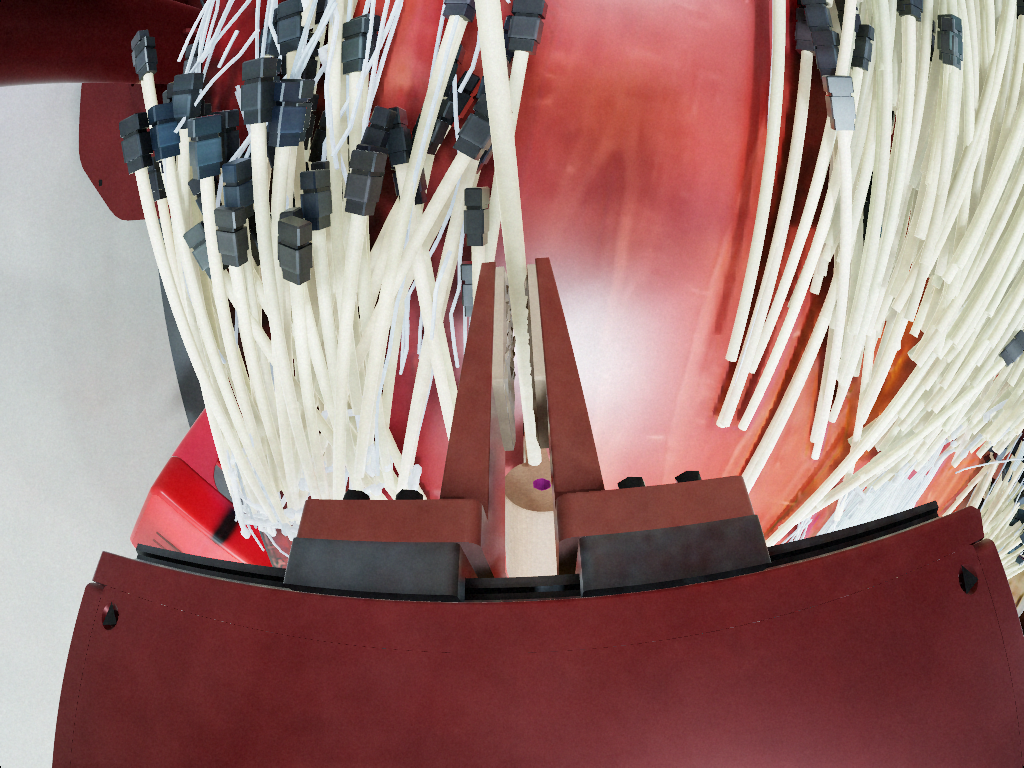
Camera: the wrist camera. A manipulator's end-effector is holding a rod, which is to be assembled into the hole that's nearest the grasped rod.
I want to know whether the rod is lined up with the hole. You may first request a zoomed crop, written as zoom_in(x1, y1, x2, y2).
zoom_in(490, 380, 610, 500)
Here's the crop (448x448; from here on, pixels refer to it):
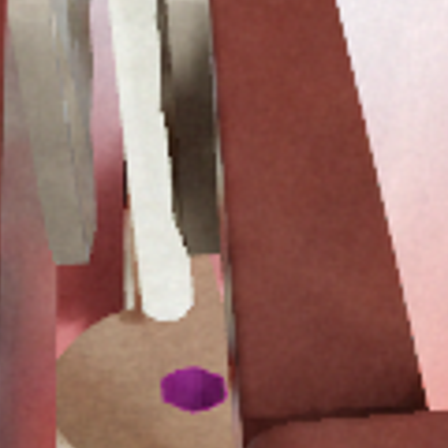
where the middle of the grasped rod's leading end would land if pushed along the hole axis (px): [166, 367]
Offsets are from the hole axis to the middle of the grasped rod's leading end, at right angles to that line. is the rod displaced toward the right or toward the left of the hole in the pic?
toward the left
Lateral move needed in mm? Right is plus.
3 mm
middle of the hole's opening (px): [193, 389]
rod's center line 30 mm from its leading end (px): [147, 86]
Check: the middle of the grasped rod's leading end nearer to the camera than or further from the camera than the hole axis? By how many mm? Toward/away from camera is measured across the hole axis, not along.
further, 3 mm
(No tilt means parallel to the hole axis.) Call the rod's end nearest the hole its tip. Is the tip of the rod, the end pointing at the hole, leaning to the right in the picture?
Yes
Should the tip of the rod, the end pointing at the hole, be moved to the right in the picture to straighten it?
No
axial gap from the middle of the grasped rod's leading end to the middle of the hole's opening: 9 mm
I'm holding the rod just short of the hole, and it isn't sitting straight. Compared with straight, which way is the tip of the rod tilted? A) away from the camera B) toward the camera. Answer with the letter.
A
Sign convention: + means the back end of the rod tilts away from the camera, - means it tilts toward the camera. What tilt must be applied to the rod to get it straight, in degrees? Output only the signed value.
+15
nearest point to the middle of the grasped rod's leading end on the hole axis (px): [195, 322]
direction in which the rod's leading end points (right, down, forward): [0.09, 0.73, 0.68]
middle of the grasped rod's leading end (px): [167, 300]
